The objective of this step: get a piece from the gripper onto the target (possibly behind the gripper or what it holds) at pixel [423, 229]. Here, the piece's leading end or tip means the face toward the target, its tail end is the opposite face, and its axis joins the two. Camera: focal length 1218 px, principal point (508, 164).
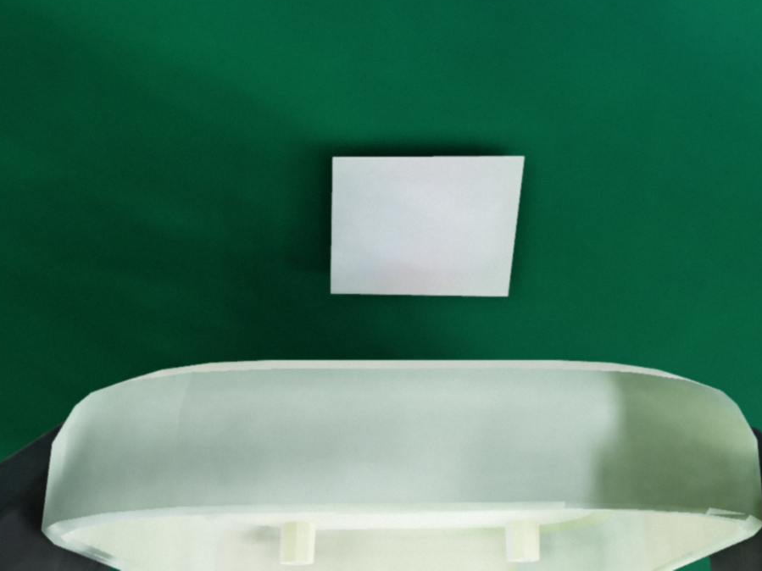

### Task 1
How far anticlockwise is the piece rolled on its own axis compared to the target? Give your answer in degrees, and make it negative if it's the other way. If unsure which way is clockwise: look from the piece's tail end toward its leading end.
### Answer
0
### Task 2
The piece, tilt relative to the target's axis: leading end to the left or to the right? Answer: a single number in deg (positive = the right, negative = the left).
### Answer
-1
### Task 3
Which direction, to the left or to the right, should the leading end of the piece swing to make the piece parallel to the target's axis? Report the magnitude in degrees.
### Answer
right, 1 degree
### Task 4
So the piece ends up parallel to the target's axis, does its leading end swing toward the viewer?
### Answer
no
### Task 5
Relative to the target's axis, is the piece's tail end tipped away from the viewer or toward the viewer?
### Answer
away
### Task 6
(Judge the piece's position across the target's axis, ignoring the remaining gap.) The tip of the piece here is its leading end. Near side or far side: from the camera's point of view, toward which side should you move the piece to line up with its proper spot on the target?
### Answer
Near side
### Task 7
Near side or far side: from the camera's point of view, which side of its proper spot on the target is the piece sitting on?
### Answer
Far side
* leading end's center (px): (411, 464)
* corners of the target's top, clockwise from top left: (325, 153), (523, 159), (511, 298), (330, 294)
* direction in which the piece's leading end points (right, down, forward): [-0.02, -0.92, 0.39]
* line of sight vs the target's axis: 41 degrees
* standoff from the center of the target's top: 30 mm
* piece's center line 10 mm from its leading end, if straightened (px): (409, 544)
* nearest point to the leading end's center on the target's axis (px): (418, 418)
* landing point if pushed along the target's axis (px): (417, 273)
